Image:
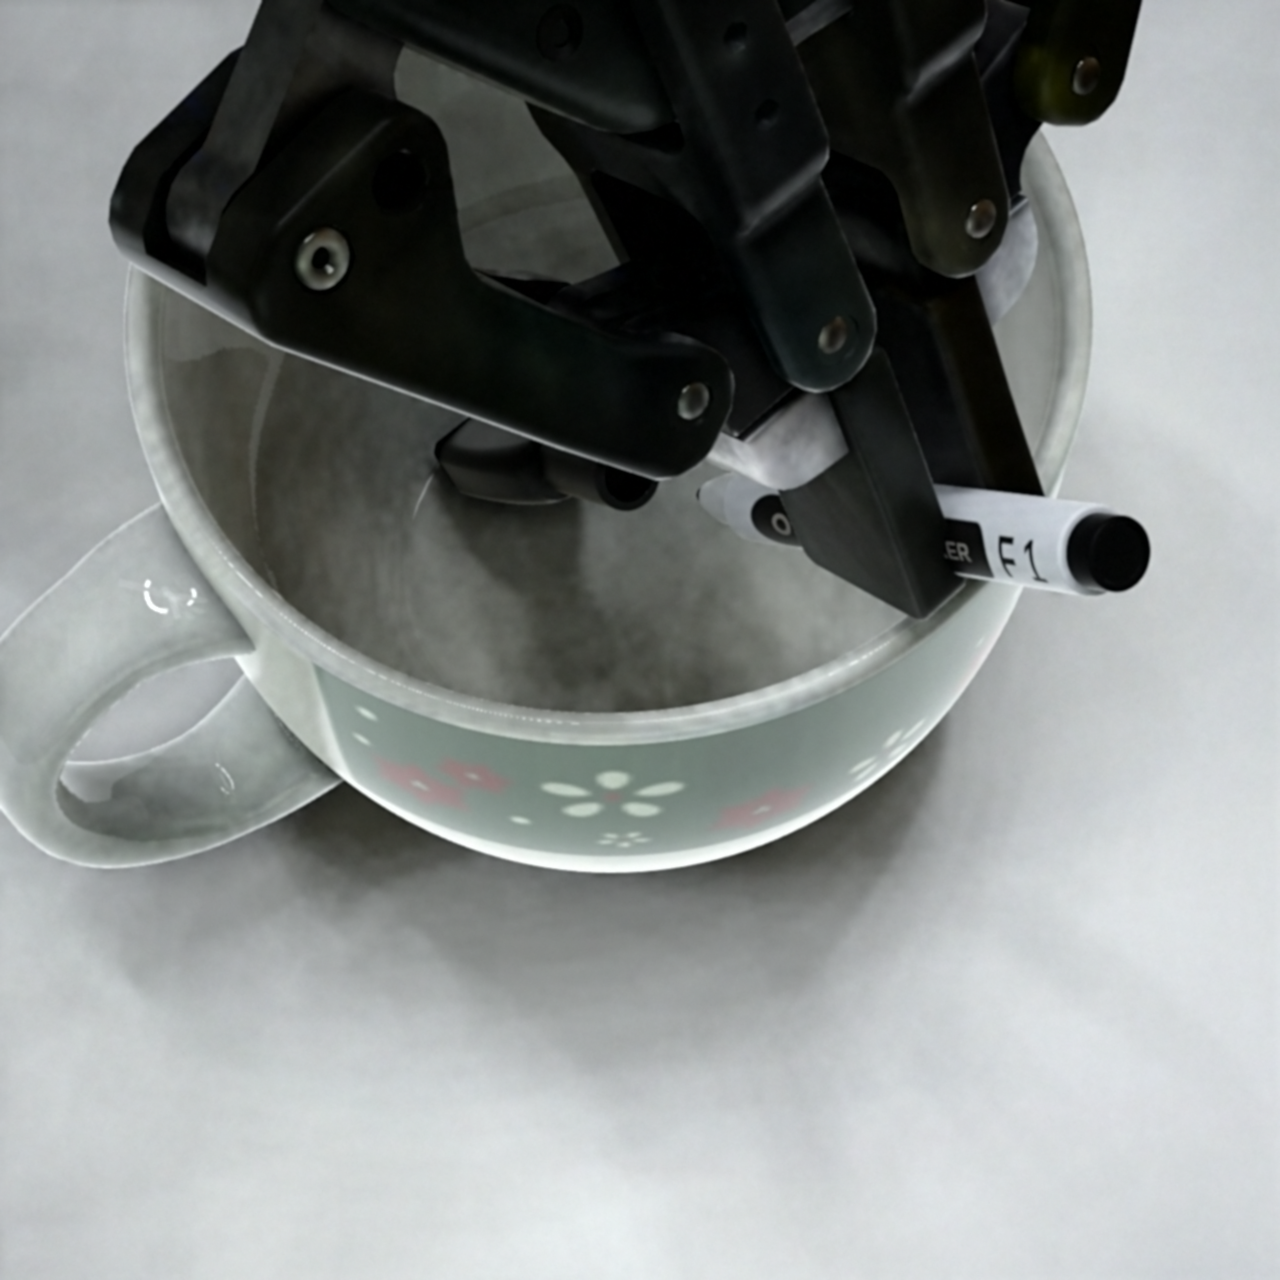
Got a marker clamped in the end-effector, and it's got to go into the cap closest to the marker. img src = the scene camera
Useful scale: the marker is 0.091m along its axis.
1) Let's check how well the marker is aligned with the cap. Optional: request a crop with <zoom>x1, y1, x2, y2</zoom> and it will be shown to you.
<zoom>570, 380, 830, 640</zoom>
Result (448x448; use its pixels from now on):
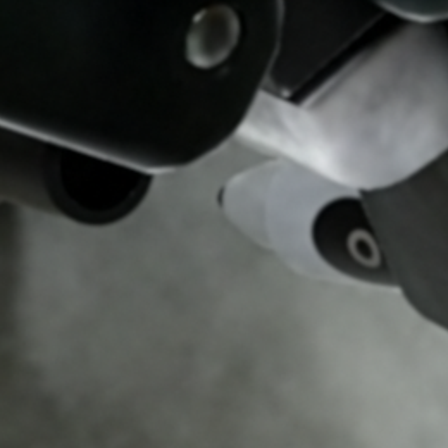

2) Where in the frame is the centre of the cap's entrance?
(101, 164)

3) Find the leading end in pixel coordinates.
(219, 196)

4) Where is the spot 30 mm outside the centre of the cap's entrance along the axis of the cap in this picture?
(288, 219)

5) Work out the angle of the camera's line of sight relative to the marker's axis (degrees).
29

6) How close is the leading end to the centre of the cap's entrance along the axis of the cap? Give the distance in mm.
15 mm

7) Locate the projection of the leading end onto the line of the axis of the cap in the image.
(192, 191)

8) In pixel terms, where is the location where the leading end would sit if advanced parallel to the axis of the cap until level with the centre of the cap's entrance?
(127, 169)

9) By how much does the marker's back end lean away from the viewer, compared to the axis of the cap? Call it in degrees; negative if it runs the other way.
-1

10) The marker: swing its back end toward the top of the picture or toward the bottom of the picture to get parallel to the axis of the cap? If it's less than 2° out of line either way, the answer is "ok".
down

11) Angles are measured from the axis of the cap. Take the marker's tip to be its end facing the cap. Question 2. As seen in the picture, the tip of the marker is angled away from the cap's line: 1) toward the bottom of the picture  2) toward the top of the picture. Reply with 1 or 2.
1

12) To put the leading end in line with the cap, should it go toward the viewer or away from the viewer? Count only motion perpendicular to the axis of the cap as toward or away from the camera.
toward

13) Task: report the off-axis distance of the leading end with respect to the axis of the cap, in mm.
2
